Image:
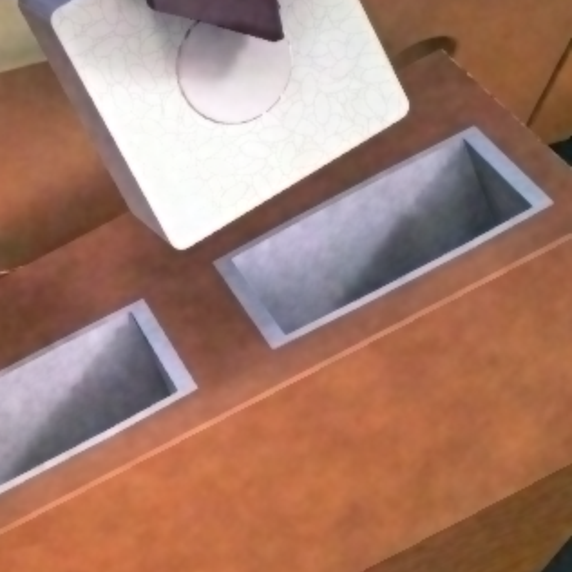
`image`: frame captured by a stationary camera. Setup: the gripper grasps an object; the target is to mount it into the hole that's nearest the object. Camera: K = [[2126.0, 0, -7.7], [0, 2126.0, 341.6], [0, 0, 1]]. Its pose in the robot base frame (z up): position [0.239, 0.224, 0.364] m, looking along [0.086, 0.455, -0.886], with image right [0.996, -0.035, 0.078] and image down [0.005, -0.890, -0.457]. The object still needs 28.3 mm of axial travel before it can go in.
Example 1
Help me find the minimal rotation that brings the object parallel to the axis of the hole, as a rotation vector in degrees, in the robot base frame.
[12, 7, 3]
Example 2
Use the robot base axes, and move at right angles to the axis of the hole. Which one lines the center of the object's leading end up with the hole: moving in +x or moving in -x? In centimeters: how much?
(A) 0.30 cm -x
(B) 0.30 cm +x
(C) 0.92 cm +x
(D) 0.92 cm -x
C
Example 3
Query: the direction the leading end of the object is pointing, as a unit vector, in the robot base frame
[0.51, -0.59, -0.63]
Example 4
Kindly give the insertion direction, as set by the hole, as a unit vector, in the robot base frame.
[0.45, -0.42, -0.79]
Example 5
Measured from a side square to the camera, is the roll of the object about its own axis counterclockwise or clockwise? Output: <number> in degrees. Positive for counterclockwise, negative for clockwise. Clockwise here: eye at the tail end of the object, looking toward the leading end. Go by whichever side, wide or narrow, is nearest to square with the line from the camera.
11
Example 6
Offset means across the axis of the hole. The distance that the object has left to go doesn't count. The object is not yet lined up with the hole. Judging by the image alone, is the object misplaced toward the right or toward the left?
Toward the left
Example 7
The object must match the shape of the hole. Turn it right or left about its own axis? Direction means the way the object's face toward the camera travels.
left
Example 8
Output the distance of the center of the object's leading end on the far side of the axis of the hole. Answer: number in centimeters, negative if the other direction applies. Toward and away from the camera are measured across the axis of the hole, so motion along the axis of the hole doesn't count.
-1.63
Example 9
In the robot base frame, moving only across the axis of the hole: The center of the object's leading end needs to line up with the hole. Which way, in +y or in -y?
+y
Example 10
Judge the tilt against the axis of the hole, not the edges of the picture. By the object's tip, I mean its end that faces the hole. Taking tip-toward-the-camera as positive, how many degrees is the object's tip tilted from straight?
13 degrees
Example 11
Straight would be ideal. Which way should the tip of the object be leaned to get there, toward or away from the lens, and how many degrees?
Away from the lens, 13°
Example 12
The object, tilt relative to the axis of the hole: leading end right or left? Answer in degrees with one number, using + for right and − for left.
5
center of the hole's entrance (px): [376, 233]
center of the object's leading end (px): [270, 168]
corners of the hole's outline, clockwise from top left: [229, 257], [462, 136], [534, 207], [286, 337]
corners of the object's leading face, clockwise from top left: [136, 220], [357, 87], [413, 111], [177, 254]
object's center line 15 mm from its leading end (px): [222, 75]
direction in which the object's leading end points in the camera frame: [0.48, 0.81, 0.33]
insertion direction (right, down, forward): [0.40, 0.74, 0.54]
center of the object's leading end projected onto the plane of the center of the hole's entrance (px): [334, 319]
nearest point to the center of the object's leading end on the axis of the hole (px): [317, 84]
